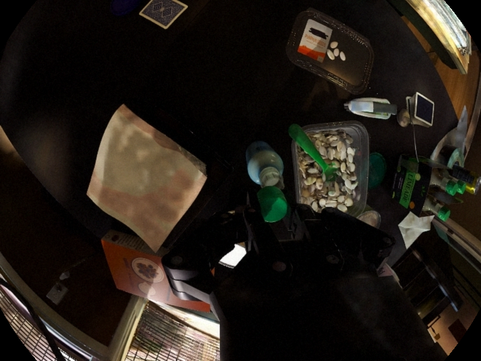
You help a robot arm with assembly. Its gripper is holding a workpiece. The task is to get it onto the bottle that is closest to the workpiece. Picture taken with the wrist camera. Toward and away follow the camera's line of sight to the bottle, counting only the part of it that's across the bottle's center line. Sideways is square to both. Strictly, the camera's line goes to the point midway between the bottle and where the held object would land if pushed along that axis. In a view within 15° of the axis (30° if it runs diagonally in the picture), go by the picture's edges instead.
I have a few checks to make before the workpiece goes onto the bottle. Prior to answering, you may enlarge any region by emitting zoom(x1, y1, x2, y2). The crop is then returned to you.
zoom(220, 130, 320, 230)
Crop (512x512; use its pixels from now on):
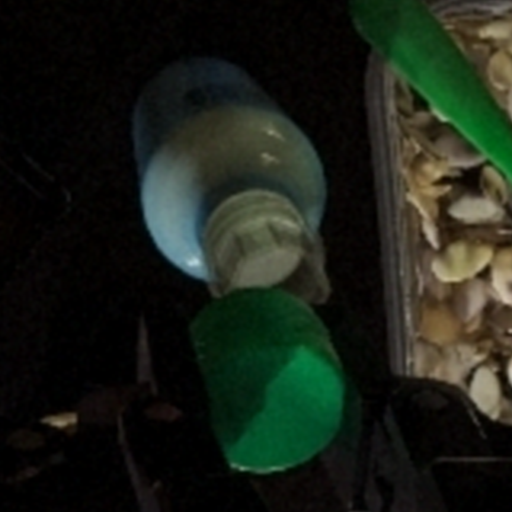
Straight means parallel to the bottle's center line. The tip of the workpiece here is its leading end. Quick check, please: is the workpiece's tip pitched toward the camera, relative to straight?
Yes
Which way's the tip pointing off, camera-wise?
Toward the camera.
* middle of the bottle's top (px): [278, 292]
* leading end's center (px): [252, 351]
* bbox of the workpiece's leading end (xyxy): [180, 286, 323, 412]
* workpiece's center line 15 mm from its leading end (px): [268, 398]
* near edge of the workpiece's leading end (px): [228, 291]
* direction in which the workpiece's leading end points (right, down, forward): [-0.04, -0.41, 0.91]
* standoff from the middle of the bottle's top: 21 mm
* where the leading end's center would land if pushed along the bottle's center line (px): [236, 303]
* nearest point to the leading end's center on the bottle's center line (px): [299, 338]
